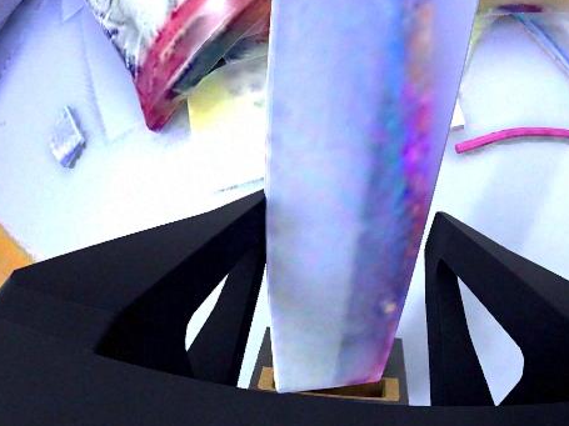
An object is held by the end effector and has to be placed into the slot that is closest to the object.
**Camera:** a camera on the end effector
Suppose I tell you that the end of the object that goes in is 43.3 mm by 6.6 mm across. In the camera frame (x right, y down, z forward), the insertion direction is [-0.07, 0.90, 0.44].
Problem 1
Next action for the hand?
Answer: Swing the object's back end 4° left and 5° farther from the camera, pivoting on its leading end. Roll it 17° clockwise, as seen from its back end. Move the object 3.0 mm farther from the camera. Then guide it straight in.

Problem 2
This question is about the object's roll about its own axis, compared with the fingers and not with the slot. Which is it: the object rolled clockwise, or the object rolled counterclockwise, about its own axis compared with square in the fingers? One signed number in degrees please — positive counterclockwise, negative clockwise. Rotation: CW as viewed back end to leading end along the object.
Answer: 16

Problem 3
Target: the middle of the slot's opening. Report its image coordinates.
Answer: (329, 385)

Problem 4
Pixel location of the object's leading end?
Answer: (328, 382)

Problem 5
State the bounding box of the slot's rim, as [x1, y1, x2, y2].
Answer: [270, 370, 386, 398]

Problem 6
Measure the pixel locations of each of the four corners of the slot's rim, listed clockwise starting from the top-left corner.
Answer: (275, 370), (385, 379), (386, 398), (270, 388)

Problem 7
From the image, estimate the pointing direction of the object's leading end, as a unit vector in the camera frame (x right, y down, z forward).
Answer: [-0.13, 0.84, 0.52]

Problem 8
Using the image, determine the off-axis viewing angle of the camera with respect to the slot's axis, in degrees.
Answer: 40°

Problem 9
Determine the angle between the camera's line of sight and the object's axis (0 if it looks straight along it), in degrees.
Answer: 35°

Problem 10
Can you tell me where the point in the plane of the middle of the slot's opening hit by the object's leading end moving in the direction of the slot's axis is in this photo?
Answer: (327, 390)
